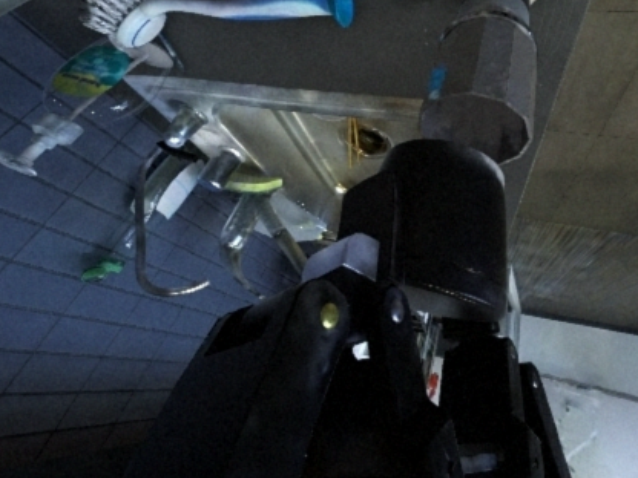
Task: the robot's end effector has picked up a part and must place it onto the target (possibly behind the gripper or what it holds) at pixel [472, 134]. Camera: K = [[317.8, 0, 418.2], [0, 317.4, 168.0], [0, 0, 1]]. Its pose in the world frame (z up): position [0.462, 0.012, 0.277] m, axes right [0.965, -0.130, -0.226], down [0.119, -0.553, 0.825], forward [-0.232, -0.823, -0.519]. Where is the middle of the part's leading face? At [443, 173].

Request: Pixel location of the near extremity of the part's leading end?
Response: [448, 138]
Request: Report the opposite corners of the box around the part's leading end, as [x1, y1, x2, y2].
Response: [385, 136, 504, 201]
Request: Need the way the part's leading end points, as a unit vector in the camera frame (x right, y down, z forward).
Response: [0.22, -0.84, 0.50]
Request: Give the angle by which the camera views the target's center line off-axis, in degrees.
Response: 51°
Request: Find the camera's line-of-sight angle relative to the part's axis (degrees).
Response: 60°
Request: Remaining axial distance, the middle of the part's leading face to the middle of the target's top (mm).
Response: 18.2 mm
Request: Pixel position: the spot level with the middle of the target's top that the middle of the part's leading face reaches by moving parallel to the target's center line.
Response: [450, 139]
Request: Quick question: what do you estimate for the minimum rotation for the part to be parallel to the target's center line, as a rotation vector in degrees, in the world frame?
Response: [-1, 0, 0]
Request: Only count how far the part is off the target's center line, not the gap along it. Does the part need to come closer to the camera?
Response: Yes.
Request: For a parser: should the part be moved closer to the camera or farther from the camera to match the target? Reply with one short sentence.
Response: It should be moved closer to the camera.
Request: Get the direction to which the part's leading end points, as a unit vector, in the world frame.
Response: [0.00, 0.03, -1.00]
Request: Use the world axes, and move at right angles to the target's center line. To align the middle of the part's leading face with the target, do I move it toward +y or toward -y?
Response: +y
